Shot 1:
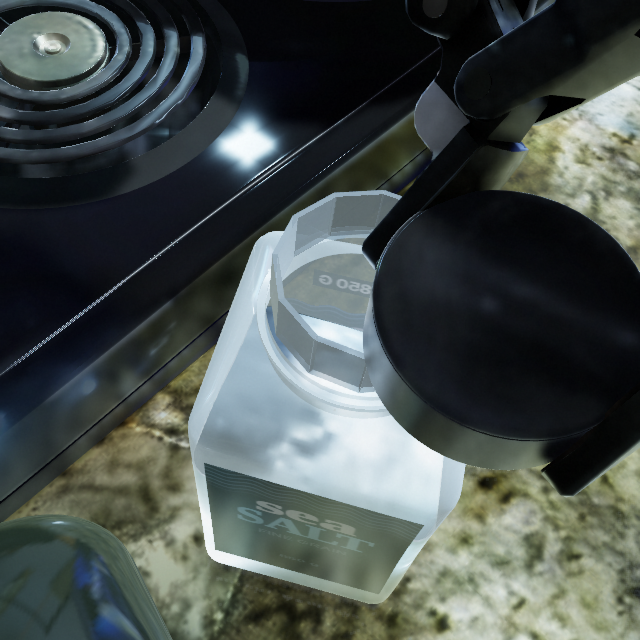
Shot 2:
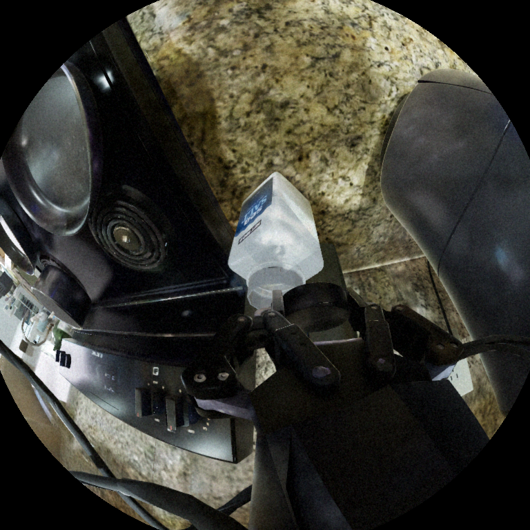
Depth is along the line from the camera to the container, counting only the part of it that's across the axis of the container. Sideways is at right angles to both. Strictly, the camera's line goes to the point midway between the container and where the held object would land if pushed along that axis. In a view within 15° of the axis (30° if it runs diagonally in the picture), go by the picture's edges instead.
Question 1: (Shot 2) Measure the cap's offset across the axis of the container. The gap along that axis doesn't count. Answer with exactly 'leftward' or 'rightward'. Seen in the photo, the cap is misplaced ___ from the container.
rightward
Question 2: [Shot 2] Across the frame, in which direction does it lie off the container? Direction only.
right
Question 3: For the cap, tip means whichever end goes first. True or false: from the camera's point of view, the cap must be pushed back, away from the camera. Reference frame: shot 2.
True
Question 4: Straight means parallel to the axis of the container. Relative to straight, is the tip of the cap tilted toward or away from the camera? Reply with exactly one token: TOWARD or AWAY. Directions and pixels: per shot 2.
TOWARD
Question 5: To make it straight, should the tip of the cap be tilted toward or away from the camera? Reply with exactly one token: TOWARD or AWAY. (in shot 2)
AWAY
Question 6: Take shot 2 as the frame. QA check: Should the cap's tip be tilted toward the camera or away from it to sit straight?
The tip should be tilted 4° away from the camera.
